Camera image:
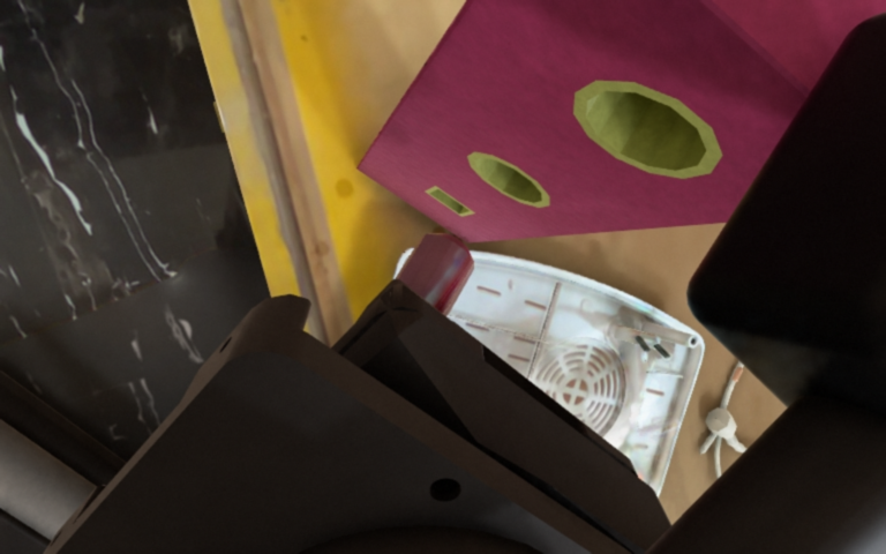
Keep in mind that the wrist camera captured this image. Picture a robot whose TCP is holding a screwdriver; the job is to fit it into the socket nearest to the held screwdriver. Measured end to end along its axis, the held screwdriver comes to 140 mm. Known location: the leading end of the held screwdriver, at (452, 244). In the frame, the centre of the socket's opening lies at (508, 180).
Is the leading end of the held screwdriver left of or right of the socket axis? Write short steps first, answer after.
Leading end at (452, 244), socket at (508, 180)
Gap along the axis ≈ 27.2 mm
Pushed straight in, it lands at (493, 177)
Its miss has a component of 14.3 px left
Scale that way ≈ 2.93 px/mm
Offset = 14.3 / 2.93 = 4.9 mm
Answer: left
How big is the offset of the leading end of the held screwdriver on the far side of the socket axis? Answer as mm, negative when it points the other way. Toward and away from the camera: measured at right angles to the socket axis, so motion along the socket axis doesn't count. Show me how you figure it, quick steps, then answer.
Leading end at (452, 244), socket at (508, 180)
Gap along the axis ≈ 27.2 mm
Pushed straight in, it lands at (493, 177)
Its miss has a component of 5.1 px away from the camera
Scale that way ≈ 0.91 px/mm
Offset = 5.1 / 0.91 = 5.6 mm
Answer: 5.6
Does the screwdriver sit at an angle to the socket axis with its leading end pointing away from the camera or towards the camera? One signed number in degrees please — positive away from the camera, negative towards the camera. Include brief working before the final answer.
If it were straight, the screwdriver would be seen about 81° from end-on
It's seen about 65° from end-on
Its back end leans 81 - 65 = 16° towards the camera, so its leading end points away from the camera
Answer: 16
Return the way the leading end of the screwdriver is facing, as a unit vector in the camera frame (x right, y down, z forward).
[0.47, -0.80, 0.37]
